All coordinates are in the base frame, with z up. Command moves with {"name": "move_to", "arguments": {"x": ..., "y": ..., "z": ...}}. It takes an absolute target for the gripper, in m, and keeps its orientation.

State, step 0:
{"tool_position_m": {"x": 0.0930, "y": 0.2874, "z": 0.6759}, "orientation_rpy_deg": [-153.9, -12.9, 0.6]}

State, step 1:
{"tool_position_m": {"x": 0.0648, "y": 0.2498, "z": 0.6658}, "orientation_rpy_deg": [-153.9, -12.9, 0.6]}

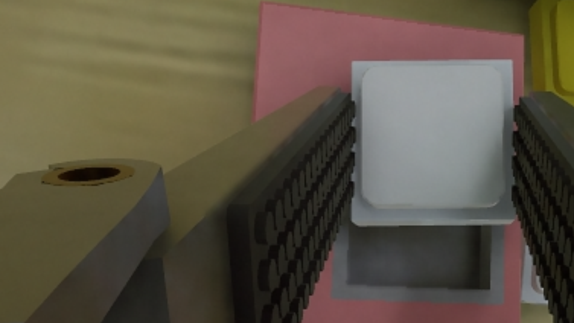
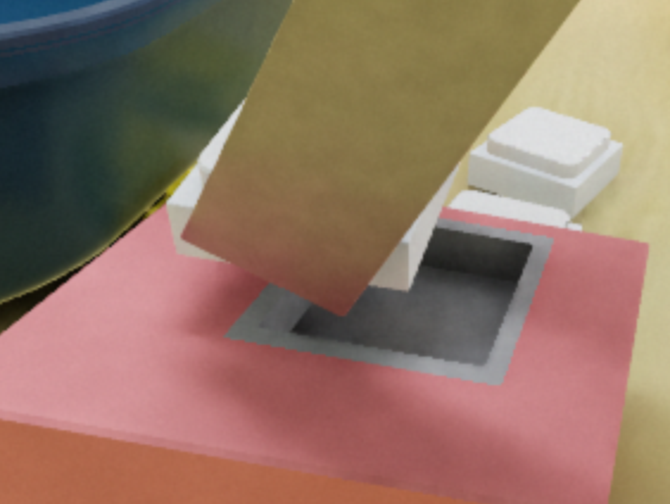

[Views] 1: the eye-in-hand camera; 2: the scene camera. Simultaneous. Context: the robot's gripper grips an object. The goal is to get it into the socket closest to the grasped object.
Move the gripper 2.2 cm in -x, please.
{"name": "move_to", "arguments": {"x": 0.0428, "y": 0.2498, "z": 0.6658}}
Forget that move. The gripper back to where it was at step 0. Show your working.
Now at {"x": 0.0648, "y": 0.2498, "z": 0.6658}
Move by {"x": 0.0282, "y": 0.0376, "z": 0.0101}
x: 0.0648 + 0.0282 = 0.0930
y: 0.2498 + 0.0376 = 0.2874
z: 0.6658 + 0.0101 = 0.6759
So: {"name": "move_to", "arguments": {"x": 0.0930, "y": 0.2874, "z": 0.6759}}
